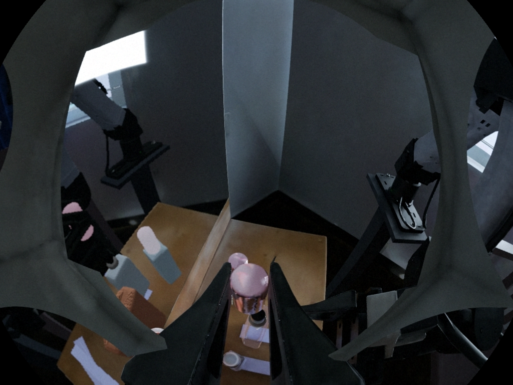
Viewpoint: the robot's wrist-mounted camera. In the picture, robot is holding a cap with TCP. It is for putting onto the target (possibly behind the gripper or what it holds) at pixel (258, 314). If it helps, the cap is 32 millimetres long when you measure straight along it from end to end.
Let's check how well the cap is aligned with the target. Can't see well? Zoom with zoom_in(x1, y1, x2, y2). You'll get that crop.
zoom_in(200, 240, 300, 340)
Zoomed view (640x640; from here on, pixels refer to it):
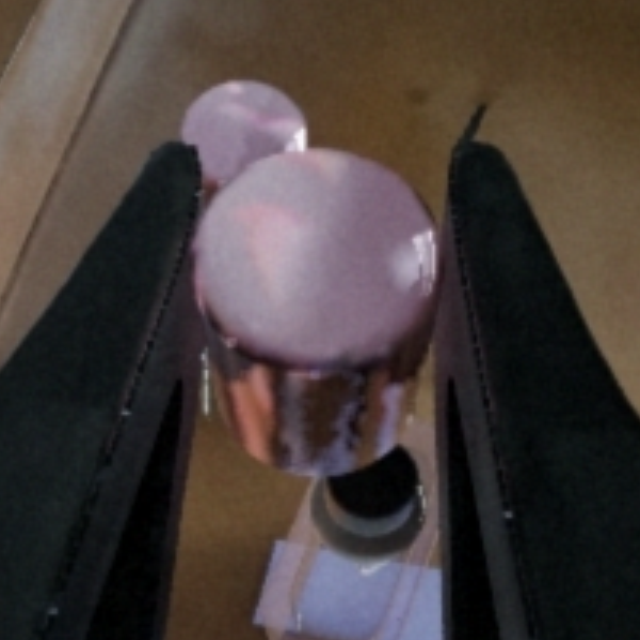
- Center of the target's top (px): (372,475)
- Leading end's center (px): (317,383)
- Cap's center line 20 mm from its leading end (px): (317,303)
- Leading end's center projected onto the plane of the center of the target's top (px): (318,492)
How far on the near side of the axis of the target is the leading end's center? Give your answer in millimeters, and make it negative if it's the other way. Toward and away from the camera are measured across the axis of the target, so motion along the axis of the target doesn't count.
2.7
